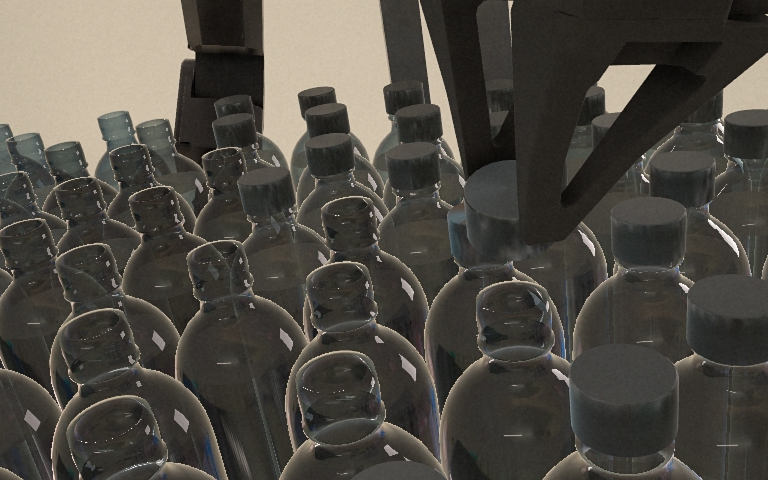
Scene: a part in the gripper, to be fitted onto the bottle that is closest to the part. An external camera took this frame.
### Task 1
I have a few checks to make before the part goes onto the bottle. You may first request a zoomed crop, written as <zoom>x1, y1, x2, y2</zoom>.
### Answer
<zoom>420, 90, 700, 370</zoom>
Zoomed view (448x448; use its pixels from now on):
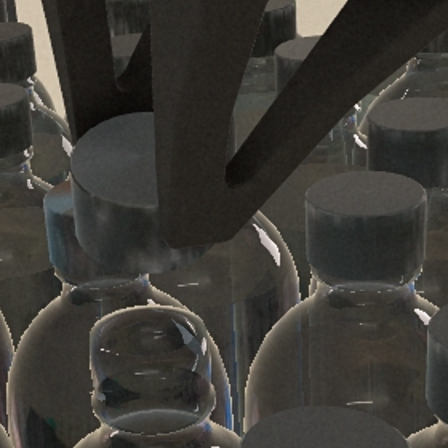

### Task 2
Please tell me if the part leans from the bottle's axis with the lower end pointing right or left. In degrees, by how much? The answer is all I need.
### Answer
1 degree left

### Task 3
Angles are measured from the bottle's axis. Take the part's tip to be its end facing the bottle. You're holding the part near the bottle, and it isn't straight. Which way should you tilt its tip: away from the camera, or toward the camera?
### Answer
toward

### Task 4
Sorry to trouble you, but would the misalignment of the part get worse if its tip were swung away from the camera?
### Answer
Yes
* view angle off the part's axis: 48 degrees
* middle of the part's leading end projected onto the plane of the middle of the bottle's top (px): (158, 353)
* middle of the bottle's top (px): (147, 331)
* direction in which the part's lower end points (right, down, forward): [0.15, 0.73, 0.66]

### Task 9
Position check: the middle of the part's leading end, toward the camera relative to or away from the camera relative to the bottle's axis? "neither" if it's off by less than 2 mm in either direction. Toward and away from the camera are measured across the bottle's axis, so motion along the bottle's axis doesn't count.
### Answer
toward
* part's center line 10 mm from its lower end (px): (145, 184)
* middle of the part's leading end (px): (147, 223)
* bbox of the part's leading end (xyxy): [75, 177, 221, 274]
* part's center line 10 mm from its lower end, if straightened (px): (143, 176)
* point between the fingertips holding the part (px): (148, 195)
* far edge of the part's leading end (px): (143, 177)

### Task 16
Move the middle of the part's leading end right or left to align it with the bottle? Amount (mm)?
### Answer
2 mm left

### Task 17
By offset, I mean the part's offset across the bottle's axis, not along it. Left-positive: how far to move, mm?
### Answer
2 mm
